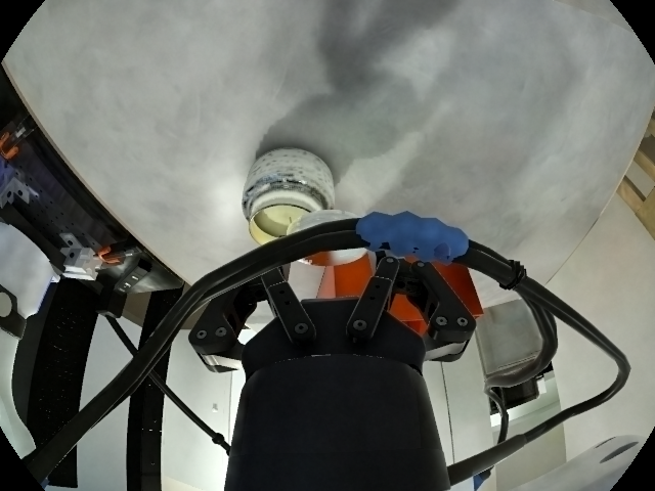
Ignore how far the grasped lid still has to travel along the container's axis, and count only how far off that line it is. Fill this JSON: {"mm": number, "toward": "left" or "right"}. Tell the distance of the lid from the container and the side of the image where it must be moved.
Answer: {"mm": 32.9, "toward": "left"}

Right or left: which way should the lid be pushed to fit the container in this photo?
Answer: It should be pushed to the left.

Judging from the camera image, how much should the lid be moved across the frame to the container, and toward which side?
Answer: 32.9 mm toward the left

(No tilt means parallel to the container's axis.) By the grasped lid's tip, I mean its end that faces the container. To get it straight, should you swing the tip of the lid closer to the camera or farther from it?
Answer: farther

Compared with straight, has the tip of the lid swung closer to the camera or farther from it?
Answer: closer

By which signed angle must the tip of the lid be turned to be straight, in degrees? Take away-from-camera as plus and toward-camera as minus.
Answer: +8°

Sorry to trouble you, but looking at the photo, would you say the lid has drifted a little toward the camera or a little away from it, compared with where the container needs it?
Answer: toward
